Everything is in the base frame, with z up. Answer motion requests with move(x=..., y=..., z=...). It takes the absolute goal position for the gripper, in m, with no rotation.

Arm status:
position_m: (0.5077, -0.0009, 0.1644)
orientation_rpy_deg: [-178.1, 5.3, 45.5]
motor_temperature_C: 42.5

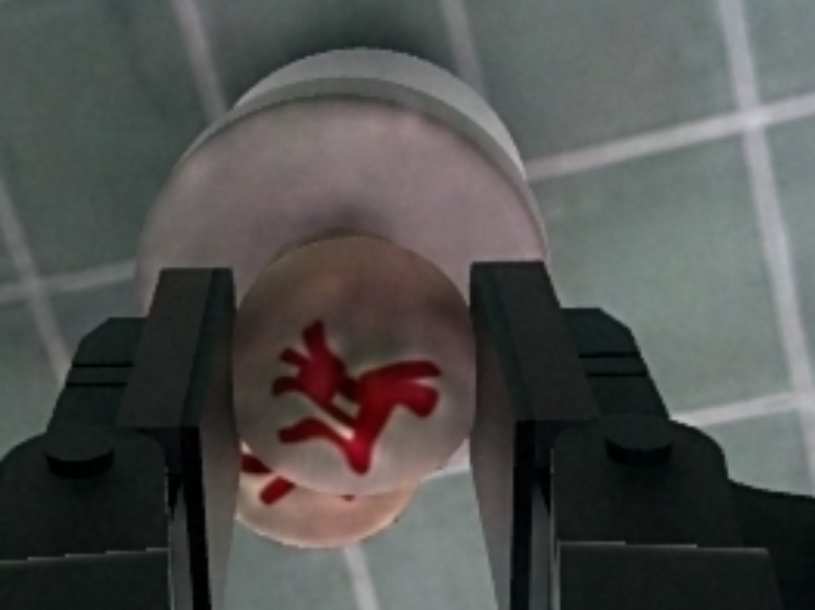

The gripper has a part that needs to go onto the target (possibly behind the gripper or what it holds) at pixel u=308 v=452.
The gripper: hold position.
move(x=0.5077, y=-0.0009, z=0.1644)
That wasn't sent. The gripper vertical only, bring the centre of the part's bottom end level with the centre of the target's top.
move(x=0.5077, y=-0.0009, z=0.1591)
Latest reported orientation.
[-178.1, 5.3, 45.5]
